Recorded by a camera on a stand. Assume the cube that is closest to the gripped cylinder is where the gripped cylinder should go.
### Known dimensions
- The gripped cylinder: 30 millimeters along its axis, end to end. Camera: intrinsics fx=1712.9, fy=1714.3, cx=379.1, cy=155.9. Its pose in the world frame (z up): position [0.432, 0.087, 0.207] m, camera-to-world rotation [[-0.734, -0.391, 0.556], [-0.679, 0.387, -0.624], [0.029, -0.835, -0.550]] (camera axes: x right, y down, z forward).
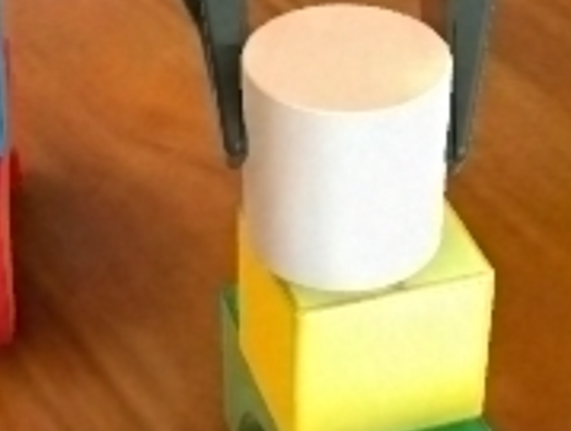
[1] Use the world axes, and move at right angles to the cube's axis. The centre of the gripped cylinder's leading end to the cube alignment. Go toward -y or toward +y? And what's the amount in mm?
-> -y, 2.6 mm
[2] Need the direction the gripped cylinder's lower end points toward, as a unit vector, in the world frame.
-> [0.02, -0.02, -1.00]
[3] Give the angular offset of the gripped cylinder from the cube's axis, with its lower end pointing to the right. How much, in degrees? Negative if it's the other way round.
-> 0
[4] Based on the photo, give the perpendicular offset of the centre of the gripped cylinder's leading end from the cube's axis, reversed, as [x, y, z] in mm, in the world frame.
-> [-1.9, -2.6, 0.0]
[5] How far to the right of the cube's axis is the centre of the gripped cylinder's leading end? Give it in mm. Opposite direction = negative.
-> -3.2
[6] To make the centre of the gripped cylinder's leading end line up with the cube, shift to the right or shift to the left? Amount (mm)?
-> right, 3.2 mm
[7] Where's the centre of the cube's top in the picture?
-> (364, 235)
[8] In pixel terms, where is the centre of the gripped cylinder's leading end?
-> (342, 231)
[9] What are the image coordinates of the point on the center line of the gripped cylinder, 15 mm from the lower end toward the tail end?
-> (344, 145)
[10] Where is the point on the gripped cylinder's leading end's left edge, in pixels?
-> (244, 228)
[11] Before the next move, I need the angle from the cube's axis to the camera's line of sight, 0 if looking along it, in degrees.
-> 54°
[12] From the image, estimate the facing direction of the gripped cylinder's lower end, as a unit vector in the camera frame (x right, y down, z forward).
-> [-0.03, 0.82, 0.57]
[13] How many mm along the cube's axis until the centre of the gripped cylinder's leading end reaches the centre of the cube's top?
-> 1.1 mm
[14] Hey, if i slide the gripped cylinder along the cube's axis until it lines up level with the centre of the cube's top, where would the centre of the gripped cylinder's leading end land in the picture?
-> (342, 237)
